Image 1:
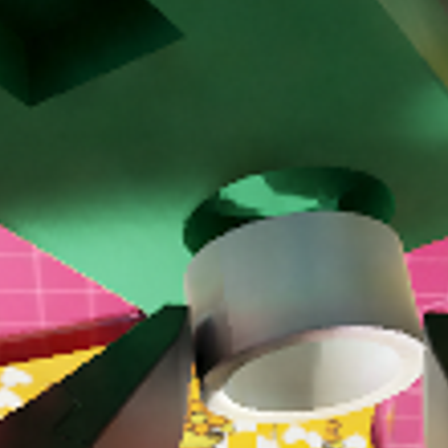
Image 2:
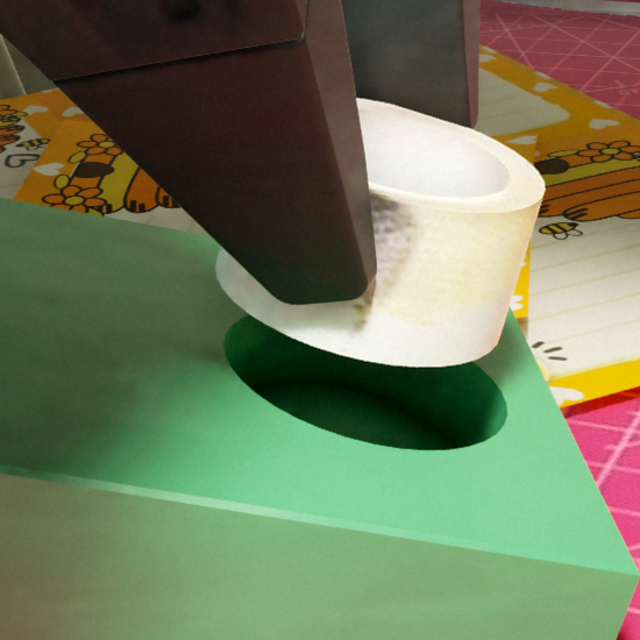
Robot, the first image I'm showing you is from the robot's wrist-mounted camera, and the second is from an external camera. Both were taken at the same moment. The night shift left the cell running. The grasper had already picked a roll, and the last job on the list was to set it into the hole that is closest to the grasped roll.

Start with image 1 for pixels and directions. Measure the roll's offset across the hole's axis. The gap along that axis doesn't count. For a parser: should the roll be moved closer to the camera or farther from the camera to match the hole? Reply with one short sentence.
It should be moved farther from the camera.
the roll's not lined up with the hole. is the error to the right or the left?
to the left
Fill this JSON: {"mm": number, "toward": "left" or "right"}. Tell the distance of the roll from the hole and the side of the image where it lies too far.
{"mm": 0.7, "toward": "left"}
